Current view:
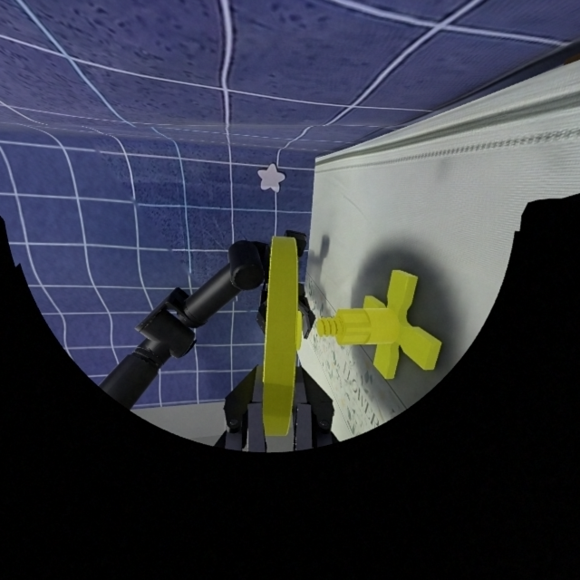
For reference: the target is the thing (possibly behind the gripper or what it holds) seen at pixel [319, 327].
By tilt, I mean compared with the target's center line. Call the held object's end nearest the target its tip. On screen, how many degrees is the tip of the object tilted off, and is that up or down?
4°, down

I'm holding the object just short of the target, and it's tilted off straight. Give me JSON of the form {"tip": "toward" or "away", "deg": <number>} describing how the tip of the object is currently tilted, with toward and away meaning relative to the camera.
{"tip": "toward", "deg": 7}

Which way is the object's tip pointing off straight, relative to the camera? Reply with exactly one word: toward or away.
toward

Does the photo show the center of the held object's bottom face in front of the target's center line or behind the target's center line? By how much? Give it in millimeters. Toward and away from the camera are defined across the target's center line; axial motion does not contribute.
Unclear from this view: probably between 11.0 mm in front and 5.0 mm behind. I'd look again from closer, or from another side.

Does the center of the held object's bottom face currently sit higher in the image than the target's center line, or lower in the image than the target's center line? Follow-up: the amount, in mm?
2.6 mm lower

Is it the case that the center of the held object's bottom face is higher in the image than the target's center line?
No

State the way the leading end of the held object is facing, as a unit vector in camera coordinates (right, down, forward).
[1.00, 0.05, 0.07]

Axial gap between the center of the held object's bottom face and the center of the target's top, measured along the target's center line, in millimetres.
23.7 mm

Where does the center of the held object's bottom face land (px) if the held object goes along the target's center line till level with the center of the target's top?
(320, 329)

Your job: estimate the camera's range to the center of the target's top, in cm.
27.2 cm
